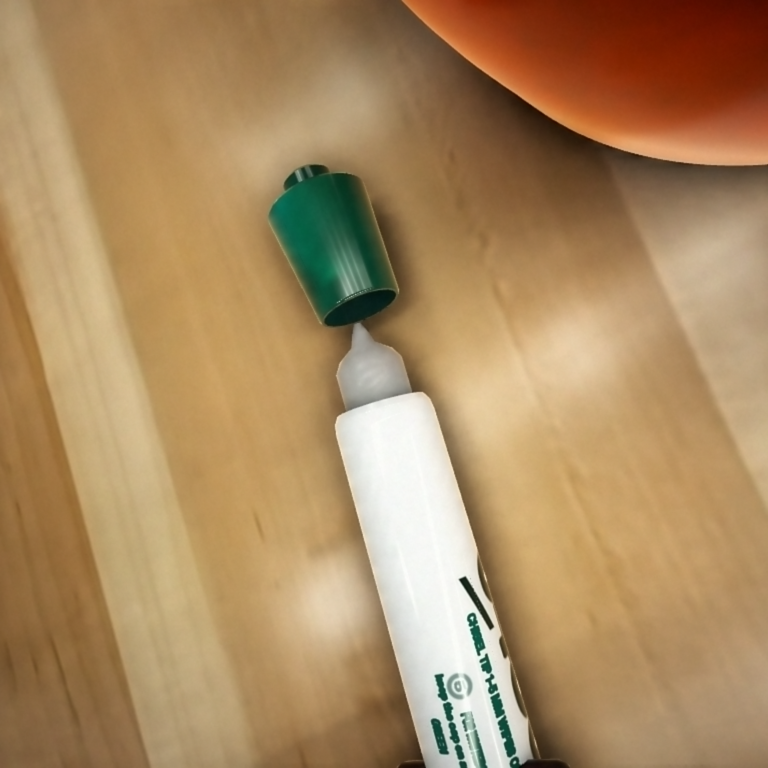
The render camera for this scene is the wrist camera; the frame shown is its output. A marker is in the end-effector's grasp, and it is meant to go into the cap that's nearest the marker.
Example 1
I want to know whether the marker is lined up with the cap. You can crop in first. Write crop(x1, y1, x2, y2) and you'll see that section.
crop(250, 220, 580, 550)
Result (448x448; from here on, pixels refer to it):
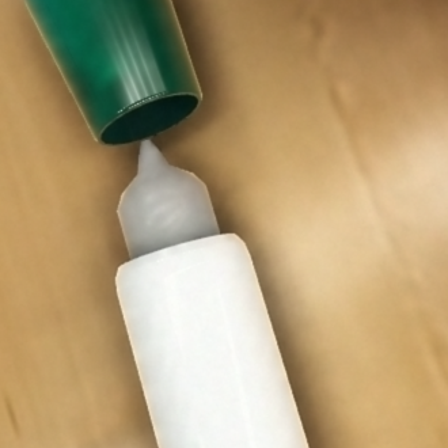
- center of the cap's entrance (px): [150, 120]
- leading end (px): [145, 141]
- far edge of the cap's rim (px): [155, 134]
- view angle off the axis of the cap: 72.3 deg
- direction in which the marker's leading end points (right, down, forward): [-0.28, -0.95, 0.14]
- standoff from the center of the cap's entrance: 3 mm
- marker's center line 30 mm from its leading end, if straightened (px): [236, 359]
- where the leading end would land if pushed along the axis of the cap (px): [136, 120]

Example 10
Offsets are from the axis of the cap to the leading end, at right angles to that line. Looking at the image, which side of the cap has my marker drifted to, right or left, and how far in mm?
Left, 2 mm

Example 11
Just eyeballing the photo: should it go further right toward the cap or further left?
It should go further right.

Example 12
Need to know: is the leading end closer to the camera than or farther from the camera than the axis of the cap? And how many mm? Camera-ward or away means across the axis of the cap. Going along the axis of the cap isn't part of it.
closer, 2 mm

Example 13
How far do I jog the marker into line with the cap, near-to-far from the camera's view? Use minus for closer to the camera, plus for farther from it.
+2 mm

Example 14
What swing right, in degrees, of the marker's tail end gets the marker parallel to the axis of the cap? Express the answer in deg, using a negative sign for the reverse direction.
6.3

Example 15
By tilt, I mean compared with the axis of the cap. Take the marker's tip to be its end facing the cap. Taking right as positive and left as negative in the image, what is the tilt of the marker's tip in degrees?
6.3°

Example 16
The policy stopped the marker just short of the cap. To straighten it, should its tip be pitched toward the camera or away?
Its tip should be pitched away from the camera.
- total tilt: 6.7 deg
